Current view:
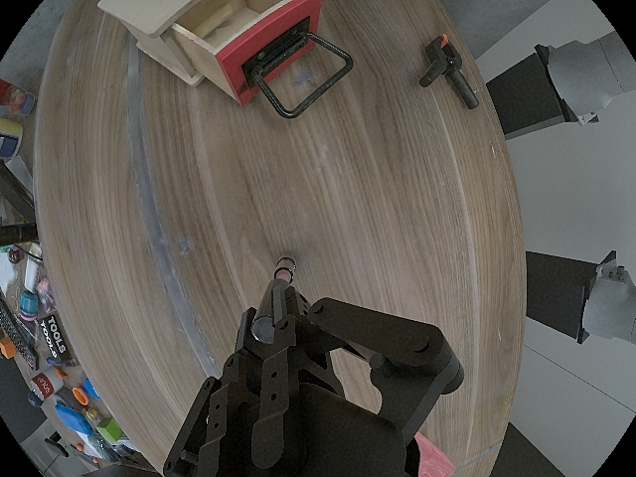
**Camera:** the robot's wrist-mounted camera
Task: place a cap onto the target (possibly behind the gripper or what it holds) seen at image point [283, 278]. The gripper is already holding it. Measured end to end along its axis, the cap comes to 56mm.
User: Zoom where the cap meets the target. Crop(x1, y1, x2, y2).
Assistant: crop(230, 230, 330, 330)
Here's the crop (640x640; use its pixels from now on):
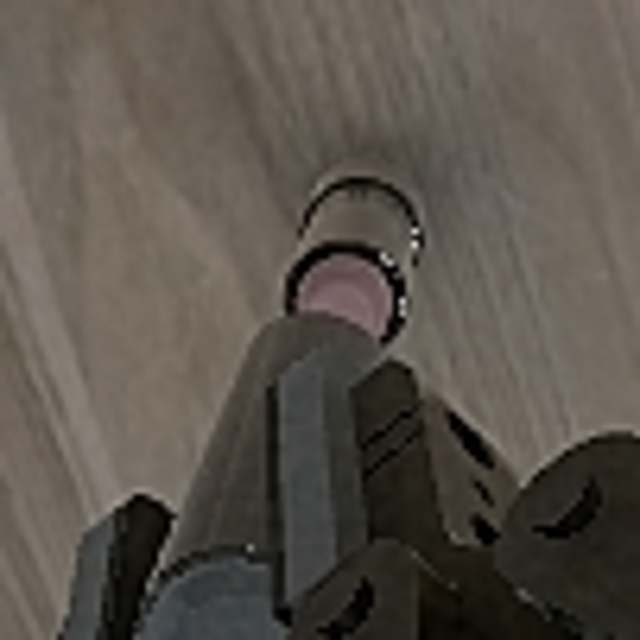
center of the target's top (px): [341, 315]
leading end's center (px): [316, 387]
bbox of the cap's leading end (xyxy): [236, 311, 398, 460]
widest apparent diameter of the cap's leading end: 163 px
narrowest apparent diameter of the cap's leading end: 147 px
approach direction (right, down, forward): [-0.08, -0.08, 0.99]
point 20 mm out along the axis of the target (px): [330, 359]

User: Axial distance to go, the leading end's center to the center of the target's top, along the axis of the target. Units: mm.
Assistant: Hard to tell when looking along the axis: roughly 0 to 20 mm. A side view would settle it.
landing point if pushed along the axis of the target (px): [324, 356]

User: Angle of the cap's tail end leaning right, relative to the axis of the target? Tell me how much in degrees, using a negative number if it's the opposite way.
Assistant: -1

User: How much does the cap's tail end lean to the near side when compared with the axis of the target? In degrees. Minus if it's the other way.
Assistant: -6

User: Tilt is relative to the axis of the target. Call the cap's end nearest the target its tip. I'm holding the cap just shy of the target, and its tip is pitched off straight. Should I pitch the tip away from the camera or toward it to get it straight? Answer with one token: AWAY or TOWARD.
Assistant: AWAY

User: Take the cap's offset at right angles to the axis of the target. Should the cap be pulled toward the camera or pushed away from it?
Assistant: pulled
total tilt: 6 degrees
